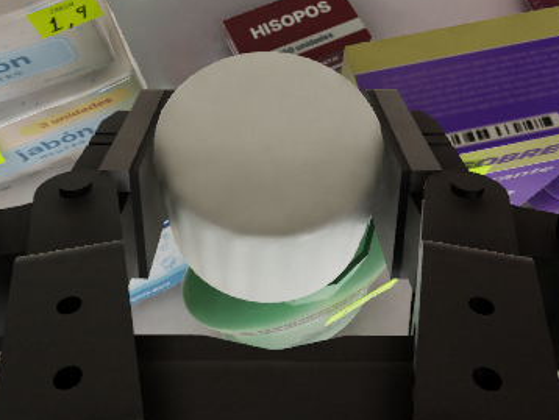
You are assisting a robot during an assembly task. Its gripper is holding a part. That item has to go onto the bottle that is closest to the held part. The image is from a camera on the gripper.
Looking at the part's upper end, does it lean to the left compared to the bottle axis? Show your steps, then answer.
Bottom at (267, 209)
30 mm back along its center line: (269, 142)
If it were straight, that would be at (263, 167)
The difference has a component of 6.2 px to the right
At about 5.49 px/mm, that's 6.2 / 5.49 = 1.1 mm
Its upper end leans asin(1.1 / 30) = 2° that way, so its bottom points to the left
Final answer: No

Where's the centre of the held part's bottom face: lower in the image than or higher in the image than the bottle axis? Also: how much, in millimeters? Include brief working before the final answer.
Bottom at (267, 209), bottle at (299, 211)
Gap along the axis ≈ 9.9 mm
Pushed straight on, it lands at (268, 219)
Its miss has a component of 8.3 px toward the bottom of the picture
Scale that way ≈ 4.14 px/mm
Offset = 8.3 / 4.14 = 2.0 mm
Final answer: Lower, 2.0 mm

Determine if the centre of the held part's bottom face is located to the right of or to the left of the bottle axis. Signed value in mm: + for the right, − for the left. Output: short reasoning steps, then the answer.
Bottom at (267, 209), bottle at (299, 211)
Gap along the axis ≈ 9.9 mm
Pushed straight on, it lands at (268, 219)
Its miss has a component of 31.0 px to the left
Scale that way ≈ 4.15 px/mm
Offset = 31.0 / 4.15 = 7.5 mm
Final answer: -7.5

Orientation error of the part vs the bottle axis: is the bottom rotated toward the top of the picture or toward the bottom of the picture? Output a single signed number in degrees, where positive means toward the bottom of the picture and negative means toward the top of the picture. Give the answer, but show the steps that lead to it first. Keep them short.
Bottom at (267, 209)
30 mm back along its center line: (269, 142)
If it were straight, that would be at (263, 167)
The difference has a component of 25.5 px toward the top of the picture
At about 5.23 px/mm, that's 25.5 / 5.23 = 4.9 mm
Its upper end leans asin(4.9 / 30) = 9° that way, so its bottom points toward the bottom of the picture
Final answer: +9

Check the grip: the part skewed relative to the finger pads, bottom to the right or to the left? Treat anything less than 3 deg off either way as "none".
none
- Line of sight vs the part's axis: 23 deg
